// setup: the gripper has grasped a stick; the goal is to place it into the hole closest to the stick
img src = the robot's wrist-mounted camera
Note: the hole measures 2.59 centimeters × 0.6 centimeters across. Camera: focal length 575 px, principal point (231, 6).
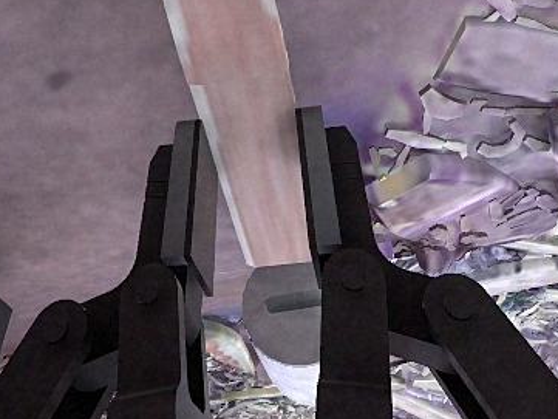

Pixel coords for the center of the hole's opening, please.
(299, 300)
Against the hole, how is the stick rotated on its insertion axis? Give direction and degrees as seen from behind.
Clockwise 2°
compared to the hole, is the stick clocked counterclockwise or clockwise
clockwise
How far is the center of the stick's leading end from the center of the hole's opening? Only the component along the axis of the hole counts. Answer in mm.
35.6 mm
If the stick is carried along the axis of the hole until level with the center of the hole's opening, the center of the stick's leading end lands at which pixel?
(306, 311)
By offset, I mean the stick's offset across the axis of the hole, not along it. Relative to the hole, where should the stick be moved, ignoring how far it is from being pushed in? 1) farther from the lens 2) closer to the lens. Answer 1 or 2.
1
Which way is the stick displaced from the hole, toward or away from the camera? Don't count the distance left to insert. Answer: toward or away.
toward
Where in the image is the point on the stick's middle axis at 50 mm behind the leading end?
(256, 144)
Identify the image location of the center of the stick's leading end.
(285, 256)
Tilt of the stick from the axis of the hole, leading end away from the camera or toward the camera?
Toward
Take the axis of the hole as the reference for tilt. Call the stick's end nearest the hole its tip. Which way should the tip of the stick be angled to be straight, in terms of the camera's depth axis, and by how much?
Away from the camera, 3°
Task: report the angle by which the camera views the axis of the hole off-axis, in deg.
28°
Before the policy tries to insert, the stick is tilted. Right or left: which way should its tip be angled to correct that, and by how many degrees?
Right, 4 degrees
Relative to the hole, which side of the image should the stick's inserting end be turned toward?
Right
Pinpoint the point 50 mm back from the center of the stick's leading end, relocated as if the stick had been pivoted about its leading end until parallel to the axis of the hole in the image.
(248, 155)
